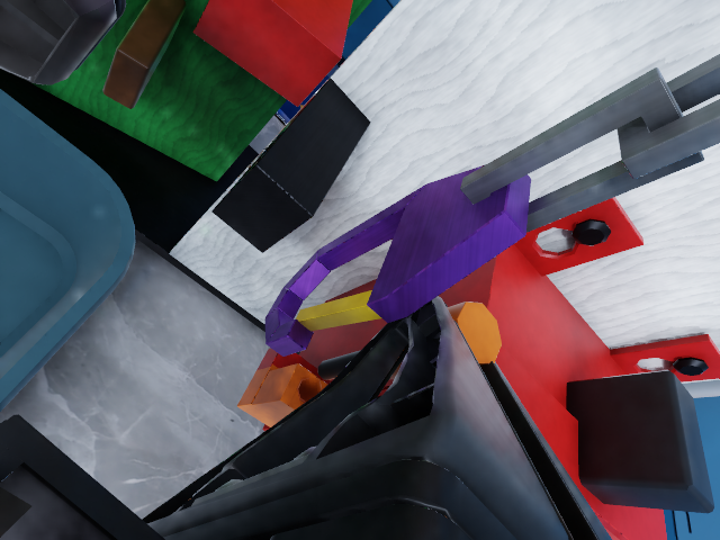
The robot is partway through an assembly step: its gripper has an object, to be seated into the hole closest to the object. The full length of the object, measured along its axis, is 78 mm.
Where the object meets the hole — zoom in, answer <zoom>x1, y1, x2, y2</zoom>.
<zoom>240, 320, 360, 440</zoom>
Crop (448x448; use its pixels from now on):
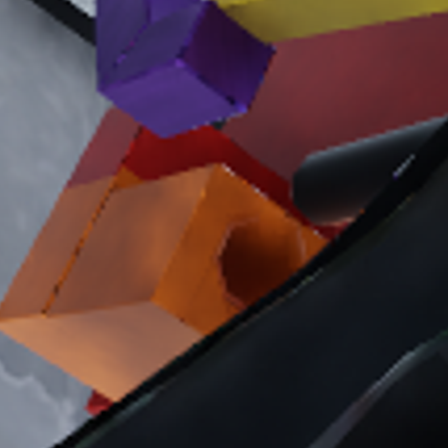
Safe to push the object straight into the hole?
No. Swing the object's tail end 5.9° to the far side, pivoting on its leading end. Shift the object 0.59 cm toward the bottom of the picture. Then push it straight in.
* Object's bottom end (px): (304, 194)
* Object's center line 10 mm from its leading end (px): (353, 181)
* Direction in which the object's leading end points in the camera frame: [-0.57, 0.31, 0.76]
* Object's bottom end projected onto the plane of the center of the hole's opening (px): (250, 207)
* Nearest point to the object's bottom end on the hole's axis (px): (316, 251)
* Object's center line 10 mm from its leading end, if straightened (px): (362, 180)
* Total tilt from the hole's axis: 5.9°
